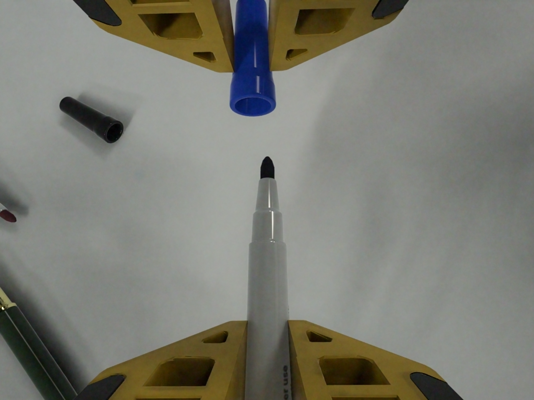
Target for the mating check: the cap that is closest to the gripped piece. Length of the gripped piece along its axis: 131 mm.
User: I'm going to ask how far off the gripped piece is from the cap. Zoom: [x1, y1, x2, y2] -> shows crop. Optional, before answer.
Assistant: [180, 70, 350, 240]
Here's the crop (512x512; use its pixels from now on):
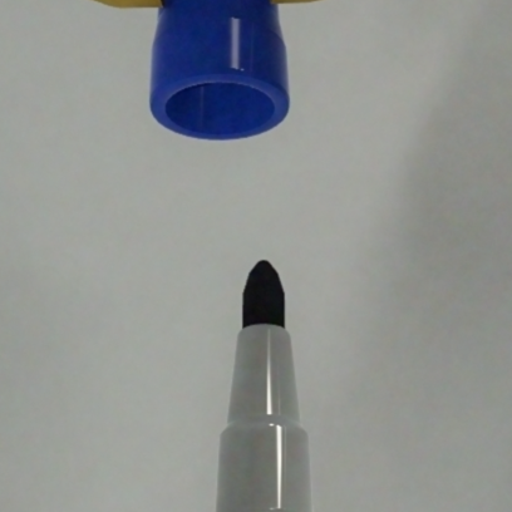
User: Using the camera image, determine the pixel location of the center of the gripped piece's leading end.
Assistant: (263, 261)
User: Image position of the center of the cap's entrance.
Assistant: (220, 110)
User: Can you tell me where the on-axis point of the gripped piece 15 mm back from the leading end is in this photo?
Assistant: (263, 391)
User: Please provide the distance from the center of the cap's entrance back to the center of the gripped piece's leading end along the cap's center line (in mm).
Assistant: 11.6
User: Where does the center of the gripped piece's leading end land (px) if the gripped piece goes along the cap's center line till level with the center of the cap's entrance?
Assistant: (261, 161)
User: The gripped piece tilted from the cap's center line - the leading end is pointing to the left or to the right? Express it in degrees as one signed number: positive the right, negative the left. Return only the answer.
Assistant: 1
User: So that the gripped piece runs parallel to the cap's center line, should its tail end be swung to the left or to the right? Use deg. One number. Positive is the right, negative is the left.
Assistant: 1
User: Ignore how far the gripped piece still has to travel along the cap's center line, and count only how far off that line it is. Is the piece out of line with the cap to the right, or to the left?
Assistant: right
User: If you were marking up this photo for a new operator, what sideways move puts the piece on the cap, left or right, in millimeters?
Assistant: Left, 4.2 mm
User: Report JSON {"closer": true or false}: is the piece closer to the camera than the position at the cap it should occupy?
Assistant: {"closer": false}
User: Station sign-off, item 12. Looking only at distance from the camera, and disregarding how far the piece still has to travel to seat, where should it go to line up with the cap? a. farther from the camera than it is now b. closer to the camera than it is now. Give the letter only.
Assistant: b
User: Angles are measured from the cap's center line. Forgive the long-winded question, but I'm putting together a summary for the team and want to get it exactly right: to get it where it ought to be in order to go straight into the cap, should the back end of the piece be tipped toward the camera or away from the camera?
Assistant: Away
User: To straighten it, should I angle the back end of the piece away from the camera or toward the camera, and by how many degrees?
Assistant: Away from the camera, 9 degrees
